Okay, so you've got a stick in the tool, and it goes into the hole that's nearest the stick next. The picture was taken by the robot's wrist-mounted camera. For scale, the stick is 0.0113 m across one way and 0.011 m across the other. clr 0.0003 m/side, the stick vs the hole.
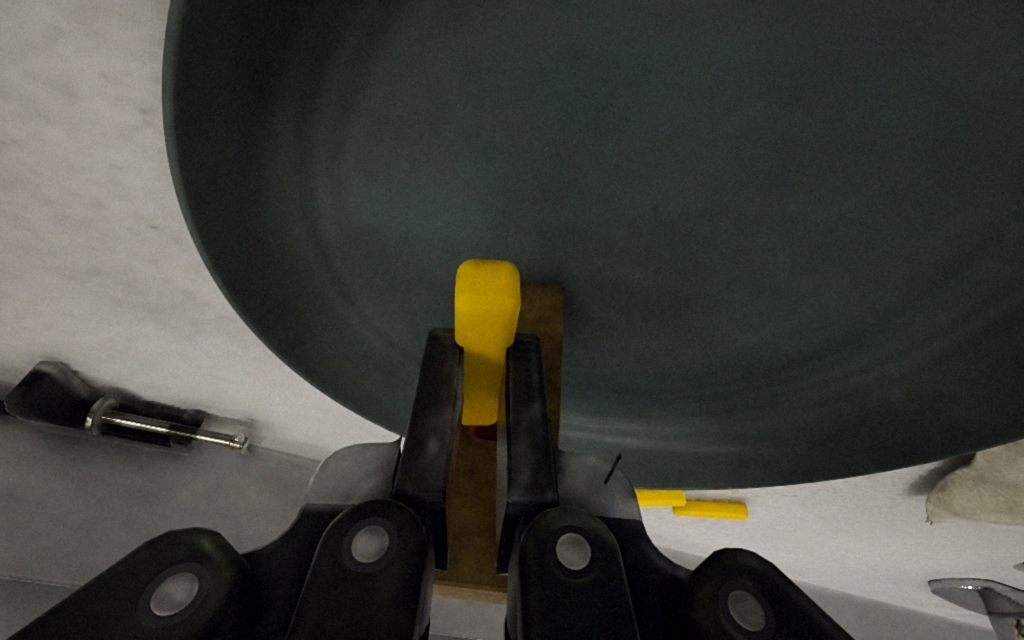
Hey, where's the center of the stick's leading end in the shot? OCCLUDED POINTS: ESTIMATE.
(477, 408)

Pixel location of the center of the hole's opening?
(493, 419)

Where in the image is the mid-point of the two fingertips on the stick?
(482, 364)

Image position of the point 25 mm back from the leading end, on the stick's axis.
(481, 360)

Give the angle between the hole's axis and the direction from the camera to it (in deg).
23

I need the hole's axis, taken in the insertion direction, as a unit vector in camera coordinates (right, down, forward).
[-0.09, 0.58, 0.81]

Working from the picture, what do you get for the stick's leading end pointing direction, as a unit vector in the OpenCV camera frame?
[-0.10, 0.56, 0.82]

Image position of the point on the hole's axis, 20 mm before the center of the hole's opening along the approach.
(498, 386)

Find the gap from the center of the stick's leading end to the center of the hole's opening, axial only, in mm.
10.7

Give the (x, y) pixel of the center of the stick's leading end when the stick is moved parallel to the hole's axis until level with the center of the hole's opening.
(475, 424)

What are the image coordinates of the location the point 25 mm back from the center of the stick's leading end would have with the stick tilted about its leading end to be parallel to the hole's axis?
(480, 358)

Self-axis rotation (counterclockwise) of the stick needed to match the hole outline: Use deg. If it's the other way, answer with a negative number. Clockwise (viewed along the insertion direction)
-7

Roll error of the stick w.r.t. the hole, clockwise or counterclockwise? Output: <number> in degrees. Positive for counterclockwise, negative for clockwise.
+7

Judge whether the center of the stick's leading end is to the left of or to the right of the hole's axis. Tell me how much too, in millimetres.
4.8 mm left

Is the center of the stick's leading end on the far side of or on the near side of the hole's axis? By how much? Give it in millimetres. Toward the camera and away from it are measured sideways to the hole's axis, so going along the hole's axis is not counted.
1.9 mm to the near side

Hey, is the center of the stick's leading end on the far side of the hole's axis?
no

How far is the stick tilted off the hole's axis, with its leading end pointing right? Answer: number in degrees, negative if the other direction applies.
0

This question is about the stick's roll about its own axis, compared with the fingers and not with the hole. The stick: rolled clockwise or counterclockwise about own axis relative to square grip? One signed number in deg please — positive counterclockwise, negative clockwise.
+3

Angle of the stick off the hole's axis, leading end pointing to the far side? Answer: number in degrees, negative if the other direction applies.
+1

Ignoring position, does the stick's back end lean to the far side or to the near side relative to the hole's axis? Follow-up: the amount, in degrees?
1 deg to the near side

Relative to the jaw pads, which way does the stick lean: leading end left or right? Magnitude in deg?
0 deg

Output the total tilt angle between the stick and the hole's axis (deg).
1
